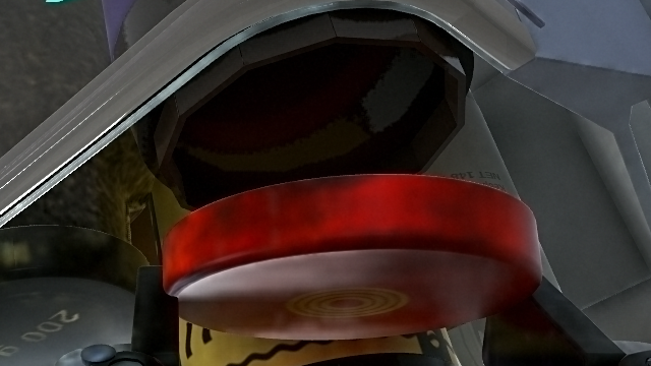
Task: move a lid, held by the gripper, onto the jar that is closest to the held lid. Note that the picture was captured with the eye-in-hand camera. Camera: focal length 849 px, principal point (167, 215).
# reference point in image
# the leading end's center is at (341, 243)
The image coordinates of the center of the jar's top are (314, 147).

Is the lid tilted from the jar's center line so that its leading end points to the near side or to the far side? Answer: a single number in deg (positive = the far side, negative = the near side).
-7

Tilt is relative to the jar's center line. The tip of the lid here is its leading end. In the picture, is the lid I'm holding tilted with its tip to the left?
No

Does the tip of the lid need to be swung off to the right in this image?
No.

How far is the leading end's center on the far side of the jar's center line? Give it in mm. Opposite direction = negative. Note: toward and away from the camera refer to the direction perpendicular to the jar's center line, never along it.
4

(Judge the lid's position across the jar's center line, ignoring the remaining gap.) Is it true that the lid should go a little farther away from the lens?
No
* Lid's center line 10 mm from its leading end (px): (345, 298)
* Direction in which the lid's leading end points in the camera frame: [0.00, -0.94, 0.35]
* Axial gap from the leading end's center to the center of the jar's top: 18 mm
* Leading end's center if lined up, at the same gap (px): (340, 232)
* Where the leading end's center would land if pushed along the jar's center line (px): (315, 160)
